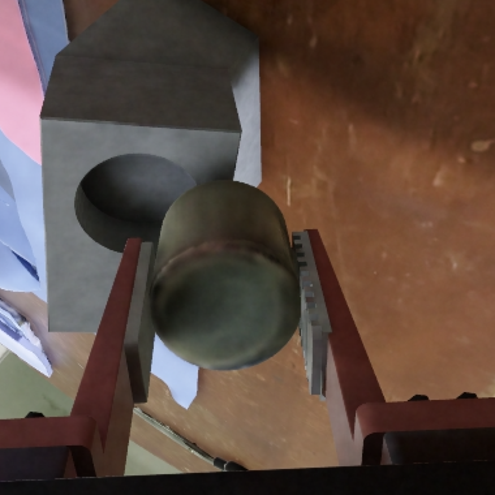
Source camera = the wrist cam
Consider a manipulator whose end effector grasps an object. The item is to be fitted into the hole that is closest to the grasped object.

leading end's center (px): [224, 236]
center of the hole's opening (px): [138, 207]
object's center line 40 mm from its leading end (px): [225, 308]
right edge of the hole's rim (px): [202, 202]
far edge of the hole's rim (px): [144, 254]
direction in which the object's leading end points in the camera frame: [0.00, -0.42, 0.91]

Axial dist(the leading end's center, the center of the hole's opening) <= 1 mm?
no
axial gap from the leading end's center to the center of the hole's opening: 0.0095 m
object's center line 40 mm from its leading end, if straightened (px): [239, 336]
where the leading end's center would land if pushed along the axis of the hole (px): [221, 217]

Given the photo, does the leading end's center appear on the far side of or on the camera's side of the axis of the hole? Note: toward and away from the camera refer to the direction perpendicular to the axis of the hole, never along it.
far side

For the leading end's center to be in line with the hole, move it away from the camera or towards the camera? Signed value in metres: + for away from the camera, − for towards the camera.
-0.0064

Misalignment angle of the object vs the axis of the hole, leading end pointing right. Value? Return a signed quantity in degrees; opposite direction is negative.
5

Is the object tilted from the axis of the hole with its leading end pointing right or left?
right

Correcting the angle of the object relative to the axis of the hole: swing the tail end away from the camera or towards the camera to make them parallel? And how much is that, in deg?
away, 13 deg

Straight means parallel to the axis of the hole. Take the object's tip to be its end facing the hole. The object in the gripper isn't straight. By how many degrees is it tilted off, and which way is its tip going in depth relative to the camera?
13°, tip away from the camera
